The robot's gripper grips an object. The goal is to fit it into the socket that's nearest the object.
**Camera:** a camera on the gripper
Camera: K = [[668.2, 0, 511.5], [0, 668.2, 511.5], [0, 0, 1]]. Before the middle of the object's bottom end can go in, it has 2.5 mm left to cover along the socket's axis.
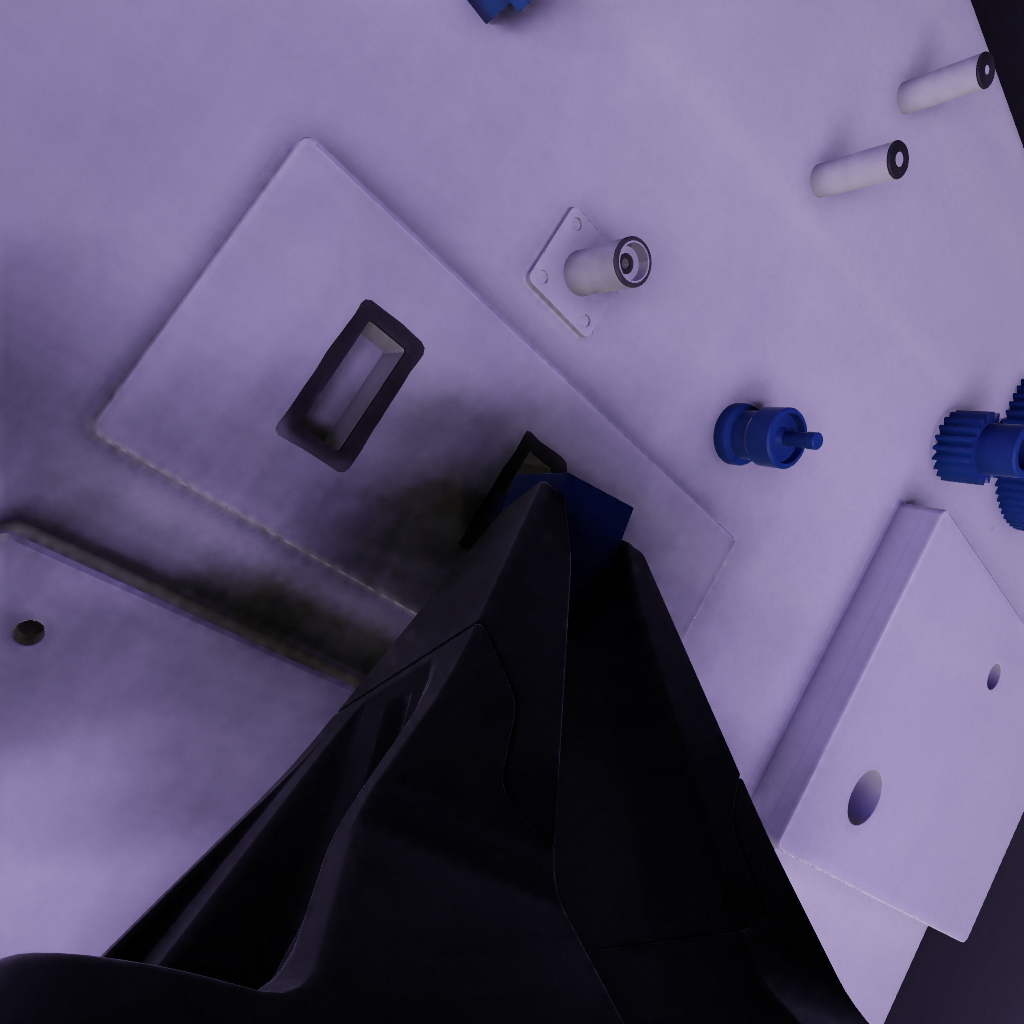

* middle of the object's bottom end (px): (495, 544)
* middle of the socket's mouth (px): (522, 506)
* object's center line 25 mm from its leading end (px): (568, 558)
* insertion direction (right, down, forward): [-0.52, -0.17, 0.84]
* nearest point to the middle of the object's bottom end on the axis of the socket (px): (530, 509)
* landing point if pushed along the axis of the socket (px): (488, 541)

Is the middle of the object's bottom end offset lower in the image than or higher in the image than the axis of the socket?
lower

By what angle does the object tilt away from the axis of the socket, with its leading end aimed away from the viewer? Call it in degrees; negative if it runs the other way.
8

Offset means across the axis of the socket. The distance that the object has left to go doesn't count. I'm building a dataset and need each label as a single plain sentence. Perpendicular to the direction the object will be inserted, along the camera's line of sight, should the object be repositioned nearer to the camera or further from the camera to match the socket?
It should be repositioned further from the camera.

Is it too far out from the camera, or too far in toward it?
Too far in toward the camera, 4.4 mm.

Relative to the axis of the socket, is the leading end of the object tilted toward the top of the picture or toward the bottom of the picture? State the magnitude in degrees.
down, 6°
